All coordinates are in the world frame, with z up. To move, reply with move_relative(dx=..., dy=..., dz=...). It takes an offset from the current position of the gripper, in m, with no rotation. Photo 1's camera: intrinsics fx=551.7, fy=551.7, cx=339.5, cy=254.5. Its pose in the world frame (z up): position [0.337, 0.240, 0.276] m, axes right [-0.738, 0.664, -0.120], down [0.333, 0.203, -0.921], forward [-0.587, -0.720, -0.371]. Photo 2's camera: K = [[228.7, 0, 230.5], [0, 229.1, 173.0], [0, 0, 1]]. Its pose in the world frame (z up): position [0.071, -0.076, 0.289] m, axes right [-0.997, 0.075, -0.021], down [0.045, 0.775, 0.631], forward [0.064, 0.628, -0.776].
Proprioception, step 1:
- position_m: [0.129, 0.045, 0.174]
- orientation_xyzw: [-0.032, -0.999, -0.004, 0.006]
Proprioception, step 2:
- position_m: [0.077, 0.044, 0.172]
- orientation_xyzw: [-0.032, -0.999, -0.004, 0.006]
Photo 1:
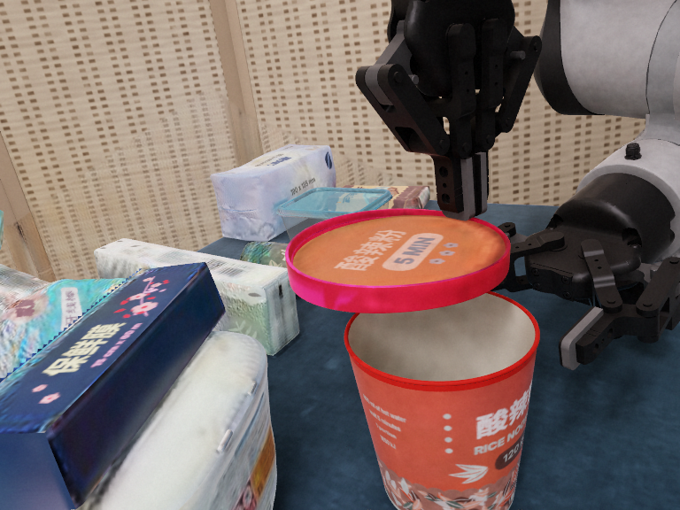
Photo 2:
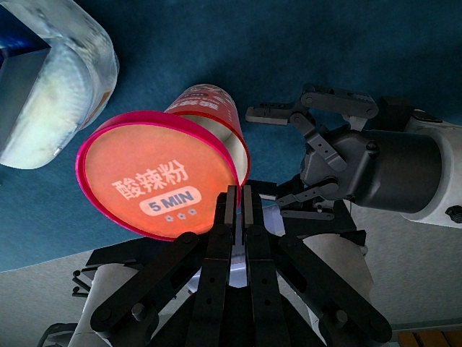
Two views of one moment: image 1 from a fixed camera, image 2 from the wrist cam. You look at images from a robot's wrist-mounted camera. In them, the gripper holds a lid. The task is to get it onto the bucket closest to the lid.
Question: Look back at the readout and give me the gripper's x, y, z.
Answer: [0.077, 0.044, 0.172]
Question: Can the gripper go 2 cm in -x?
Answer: move_relative(dx=-0.020, dy=0.000, dz=0.000)
